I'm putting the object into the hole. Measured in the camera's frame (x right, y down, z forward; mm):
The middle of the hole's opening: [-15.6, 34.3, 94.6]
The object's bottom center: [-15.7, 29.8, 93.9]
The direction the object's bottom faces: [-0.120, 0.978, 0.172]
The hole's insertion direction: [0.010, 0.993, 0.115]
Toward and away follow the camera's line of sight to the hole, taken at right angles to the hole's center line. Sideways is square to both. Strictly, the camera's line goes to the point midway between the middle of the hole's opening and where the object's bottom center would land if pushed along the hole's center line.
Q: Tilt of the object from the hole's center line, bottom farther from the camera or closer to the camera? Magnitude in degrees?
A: 5° farther
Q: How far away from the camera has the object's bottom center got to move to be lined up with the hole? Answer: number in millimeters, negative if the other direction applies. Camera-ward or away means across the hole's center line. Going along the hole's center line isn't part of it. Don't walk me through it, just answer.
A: 0.2
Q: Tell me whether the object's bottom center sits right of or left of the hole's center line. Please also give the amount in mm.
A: 0.0 mm
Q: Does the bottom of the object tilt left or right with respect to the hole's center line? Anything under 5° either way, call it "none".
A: Left
